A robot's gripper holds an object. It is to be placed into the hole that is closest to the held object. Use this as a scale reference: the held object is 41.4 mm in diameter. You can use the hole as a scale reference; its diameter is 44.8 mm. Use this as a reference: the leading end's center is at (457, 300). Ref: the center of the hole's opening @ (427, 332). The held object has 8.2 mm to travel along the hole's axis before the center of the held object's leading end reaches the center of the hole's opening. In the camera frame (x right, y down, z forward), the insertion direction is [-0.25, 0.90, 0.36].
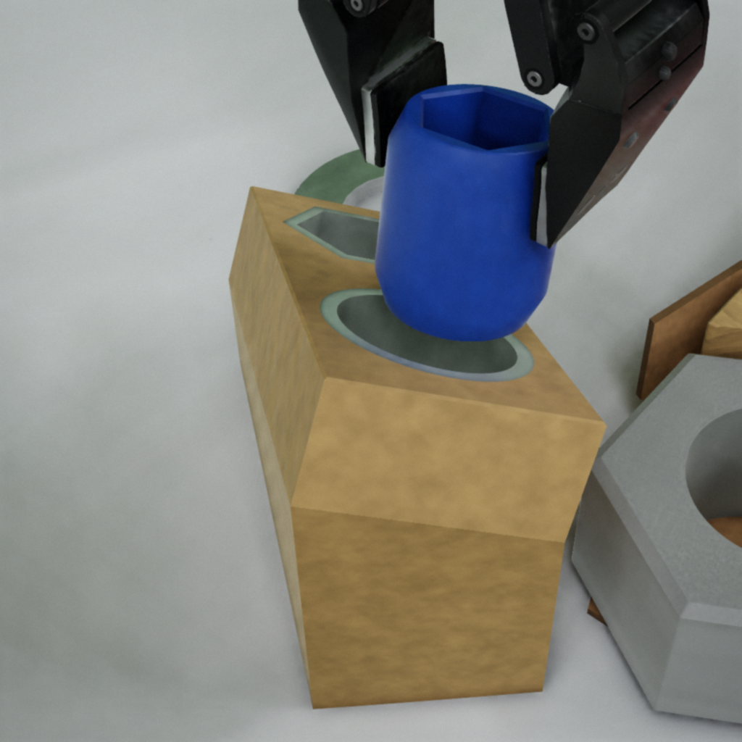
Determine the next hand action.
Swing the object's back end 7° right and 15° farther from the camera, pivoting on its leading end. Shift the object 0.46 cm left and 0.51 cm closer to the camera. Then slide it straight in.

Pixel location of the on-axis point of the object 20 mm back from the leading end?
(468, 228)

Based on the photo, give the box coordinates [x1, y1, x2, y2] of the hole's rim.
[337, 295, 516, 373]

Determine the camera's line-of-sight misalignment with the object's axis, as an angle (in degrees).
58

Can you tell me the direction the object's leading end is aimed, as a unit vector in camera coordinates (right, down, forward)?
[-0.09, 0.81, 0.58]

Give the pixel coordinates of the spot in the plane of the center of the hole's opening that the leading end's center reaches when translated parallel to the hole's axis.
(447, 331)
